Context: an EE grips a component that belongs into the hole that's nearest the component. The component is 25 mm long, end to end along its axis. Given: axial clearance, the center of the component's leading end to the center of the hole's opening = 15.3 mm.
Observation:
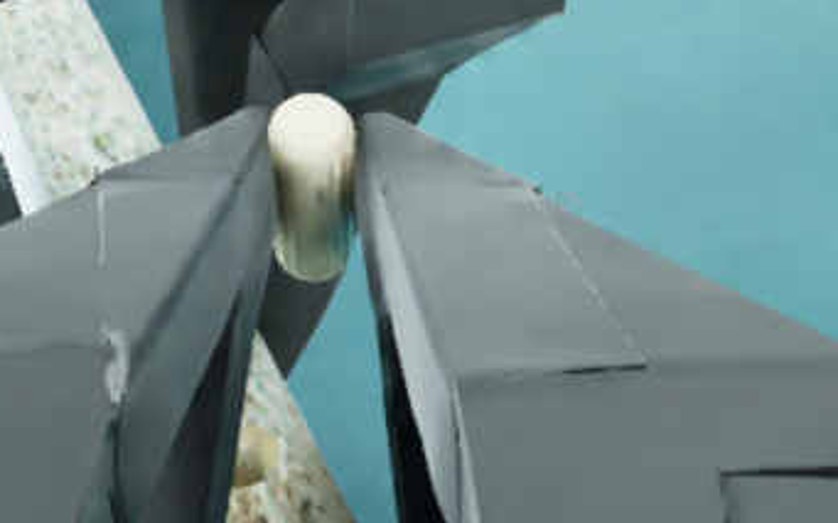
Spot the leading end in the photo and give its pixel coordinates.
(313, 256)
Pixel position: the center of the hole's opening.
(240, 454)
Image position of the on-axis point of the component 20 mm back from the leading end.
(311, 147)
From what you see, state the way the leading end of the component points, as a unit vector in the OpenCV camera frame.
[-0.01, 0.57, 0.82]
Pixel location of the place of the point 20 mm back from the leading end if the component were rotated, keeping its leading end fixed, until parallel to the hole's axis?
(306, 105)
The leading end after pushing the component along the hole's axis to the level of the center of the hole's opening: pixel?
(318, 357)
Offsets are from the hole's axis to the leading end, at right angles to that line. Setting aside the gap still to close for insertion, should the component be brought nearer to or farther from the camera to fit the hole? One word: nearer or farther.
nearer
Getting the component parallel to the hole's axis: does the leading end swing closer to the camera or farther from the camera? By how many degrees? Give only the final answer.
closer, 15 degrees
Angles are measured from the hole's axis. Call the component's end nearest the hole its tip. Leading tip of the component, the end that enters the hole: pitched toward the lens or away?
Away
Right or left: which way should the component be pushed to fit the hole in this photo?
It should be pushed to the left.
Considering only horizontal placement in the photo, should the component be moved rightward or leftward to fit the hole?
It should be moved leftward.
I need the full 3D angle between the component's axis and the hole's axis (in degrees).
15 degrees
